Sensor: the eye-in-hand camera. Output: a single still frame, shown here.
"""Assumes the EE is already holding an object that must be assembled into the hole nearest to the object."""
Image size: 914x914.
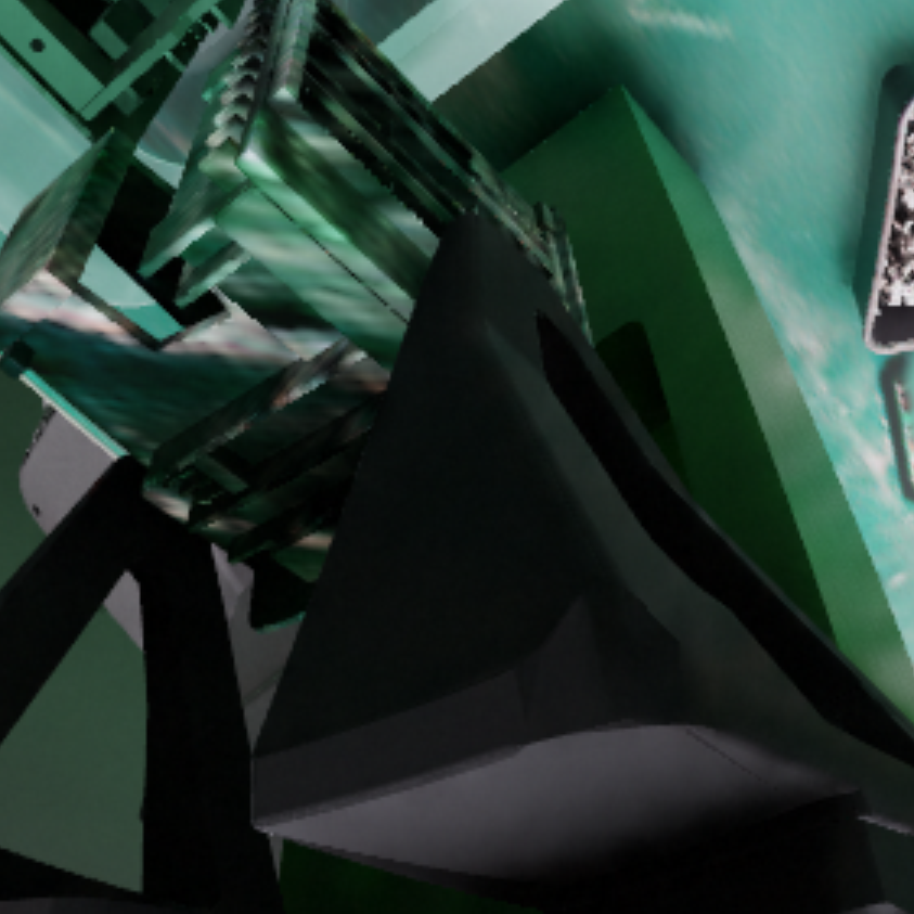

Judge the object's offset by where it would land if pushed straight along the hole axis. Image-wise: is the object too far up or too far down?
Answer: Too far up
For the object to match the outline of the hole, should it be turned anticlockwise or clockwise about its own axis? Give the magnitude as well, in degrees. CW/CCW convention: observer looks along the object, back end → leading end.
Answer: Anticlockwise, 1°
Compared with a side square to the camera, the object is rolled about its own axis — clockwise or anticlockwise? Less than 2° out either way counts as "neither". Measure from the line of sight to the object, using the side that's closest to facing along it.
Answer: Clockwise
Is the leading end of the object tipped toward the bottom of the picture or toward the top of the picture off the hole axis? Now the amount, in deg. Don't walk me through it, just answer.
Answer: Up, 1°
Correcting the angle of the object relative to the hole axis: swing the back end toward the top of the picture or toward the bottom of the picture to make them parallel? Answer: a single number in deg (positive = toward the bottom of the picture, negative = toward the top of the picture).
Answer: -1
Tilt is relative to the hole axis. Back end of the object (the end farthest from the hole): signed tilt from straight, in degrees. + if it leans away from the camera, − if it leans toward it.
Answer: -2°
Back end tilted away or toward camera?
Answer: toward
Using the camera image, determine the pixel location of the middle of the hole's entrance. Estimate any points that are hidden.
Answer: [503, 536]
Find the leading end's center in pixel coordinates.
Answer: [417, 425]
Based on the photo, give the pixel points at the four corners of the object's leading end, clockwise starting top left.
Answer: [286, 386], [561, 204], [623, 479], [251, 656]
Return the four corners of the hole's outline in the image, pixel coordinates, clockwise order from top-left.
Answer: [360, 487], [640, 314], [720, 598], [342, 762]
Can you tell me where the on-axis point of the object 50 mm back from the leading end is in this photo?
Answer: [153, 203]
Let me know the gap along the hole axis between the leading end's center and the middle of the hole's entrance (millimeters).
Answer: 25 mm
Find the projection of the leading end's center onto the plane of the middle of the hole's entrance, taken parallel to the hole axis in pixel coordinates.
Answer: [522, 509]
